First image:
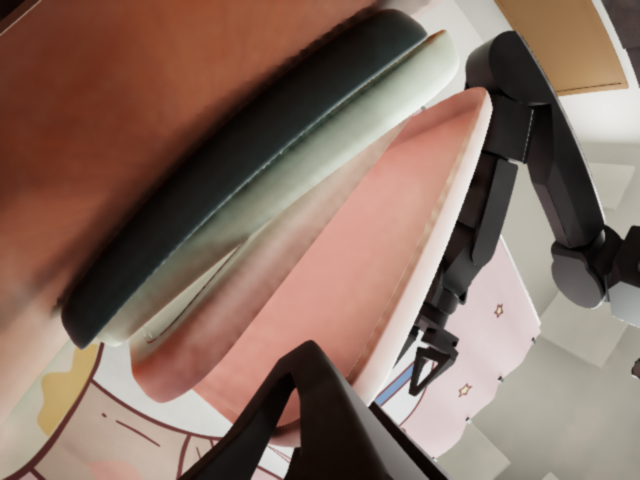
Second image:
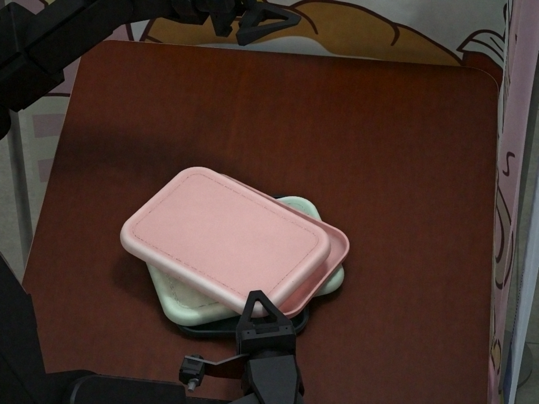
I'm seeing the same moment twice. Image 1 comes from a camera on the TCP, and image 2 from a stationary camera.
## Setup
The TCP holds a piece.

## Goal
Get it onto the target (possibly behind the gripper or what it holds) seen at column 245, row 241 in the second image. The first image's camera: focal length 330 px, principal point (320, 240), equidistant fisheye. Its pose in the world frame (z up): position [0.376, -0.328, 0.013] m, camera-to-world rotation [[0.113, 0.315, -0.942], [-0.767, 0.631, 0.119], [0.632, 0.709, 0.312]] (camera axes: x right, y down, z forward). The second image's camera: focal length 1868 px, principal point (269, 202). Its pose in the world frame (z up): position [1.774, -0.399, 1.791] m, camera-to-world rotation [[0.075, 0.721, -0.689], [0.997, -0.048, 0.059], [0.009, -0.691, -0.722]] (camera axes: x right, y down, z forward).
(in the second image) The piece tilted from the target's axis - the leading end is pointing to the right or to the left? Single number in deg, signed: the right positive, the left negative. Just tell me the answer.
1

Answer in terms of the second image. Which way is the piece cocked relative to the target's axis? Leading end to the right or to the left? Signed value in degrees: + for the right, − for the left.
1

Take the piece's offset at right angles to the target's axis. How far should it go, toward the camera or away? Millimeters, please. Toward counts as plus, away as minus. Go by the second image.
-18 mm

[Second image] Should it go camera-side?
No.

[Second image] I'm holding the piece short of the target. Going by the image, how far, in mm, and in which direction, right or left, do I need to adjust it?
25 mm, right

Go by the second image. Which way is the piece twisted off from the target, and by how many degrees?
Clockwise, 3°

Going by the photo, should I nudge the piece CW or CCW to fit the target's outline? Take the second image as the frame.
Nudge it 3° CCW.

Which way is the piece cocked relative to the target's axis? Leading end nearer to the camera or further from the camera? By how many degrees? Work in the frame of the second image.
0°
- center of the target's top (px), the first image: (275, 214)
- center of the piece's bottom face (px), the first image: (330, 215)
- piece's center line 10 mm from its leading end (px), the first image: (341, 228)
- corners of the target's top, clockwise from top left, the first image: (308, 155), (445, 75), (164, 433), (136, 343)
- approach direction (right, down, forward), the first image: [-0.63, -0.71, -0.31]
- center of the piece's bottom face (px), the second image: (225, 242)
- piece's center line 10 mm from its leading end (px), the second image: (225, 237)
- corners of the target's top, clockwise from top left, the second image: (206, 165), (360, 239), (287, 324), (129, 243)
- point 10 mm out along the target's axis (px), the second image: (245, 236)
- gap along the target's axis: 18 mm
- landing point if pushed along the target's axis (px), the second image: (225, 252)
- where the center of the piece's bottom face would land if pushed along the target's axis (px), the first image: (309, 191)

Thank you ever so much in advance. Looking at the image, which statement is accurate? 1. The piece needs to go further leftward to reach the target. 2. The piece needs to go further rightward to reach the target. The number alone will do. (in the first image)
1

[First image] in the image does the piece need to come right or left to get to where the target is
left
